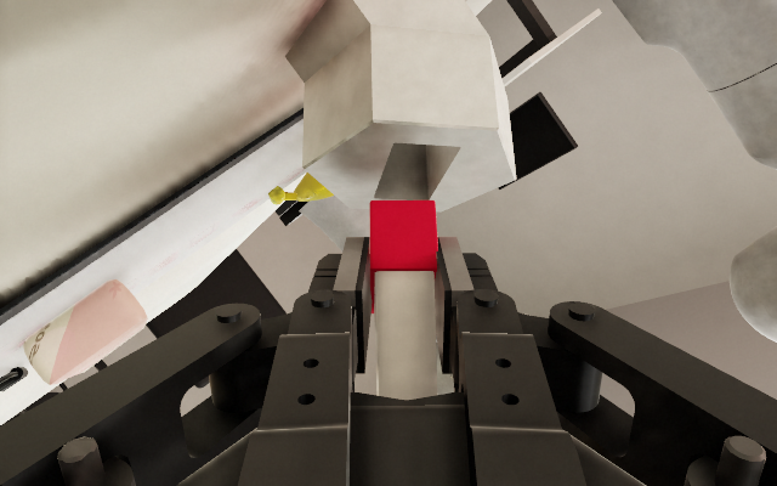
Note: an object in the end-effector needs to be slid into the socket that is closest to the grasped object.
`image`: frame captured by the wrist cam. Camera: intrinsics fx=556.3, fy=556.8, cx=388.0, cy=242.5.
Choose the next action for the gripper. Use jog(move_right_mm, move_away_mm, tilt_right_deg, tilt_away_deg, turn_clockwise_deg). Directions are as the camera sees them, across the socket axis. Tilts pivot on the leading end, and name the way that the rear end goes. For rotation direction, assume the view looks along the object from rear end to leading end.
jog(4.8, -3.9, 0, 7, 8)

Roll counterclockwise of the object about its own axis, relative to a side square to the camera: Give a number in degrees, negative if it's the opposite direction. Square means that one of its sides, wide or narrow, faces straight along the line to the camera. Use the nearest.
-3

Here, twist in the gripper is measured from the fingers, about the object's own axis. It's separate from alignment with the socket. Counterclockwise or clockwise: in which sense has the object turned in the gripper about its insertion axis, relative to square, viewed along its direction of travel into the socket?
Clockwise

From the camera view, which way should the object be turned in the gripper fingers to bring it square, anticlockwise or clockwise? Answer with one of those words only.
anticlockwise

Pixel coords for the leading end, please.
[399, 229]

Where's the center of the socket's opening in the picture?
[413, 175]

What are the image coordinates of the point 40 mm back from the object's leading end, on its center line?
[403, 361]

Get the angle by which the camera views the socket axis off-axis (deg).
64°

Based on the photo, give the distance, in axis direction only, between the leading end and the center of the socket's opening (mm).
16.1 mm

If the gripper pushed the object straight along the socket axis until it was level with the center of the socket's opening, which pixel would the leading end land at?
[397, 181]

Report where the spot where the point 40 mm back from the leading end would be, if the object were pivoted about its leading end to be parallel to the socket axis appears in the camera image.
[404, 364]
